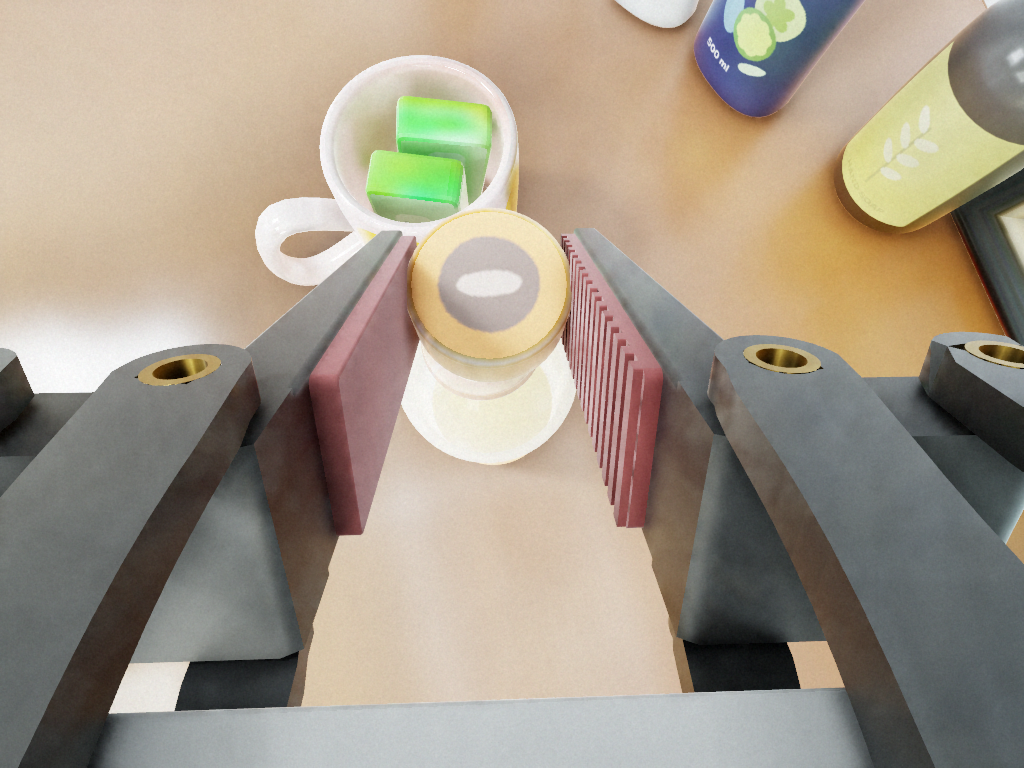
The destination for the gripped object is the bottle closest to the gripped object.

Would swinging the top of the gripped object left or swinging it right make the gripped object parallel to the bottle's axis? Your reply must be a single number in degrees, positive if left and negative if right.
+1
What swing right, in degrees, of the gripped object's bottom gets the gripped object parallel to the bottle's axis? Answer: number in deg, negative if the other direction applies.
+1
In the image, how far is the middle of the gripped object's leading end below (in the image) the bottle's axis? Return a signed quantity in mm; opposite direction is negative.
+3.0
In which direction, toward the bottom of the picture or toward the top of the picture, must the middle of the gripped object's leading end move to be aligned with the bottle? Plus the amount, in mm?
Up, 3.0 mm
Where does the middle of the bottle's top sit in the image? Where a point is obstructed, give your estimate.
(481, 335)
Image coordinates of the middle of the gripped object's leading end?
(490, 307)
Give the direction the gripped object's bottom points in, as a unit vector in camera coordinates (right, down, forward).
[-0.03, 0.20, 0.98]
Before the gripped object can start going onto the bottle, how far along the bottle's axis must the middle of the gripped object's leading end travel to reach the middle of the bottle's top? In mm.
Can't tell exactly from nearly end-on: roughly 34 to 51 mm. A look from the side would settle it.
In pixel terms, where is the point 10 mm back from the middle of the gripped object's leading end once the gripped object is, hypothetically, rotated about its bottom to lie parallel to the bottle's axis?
(488, 292)
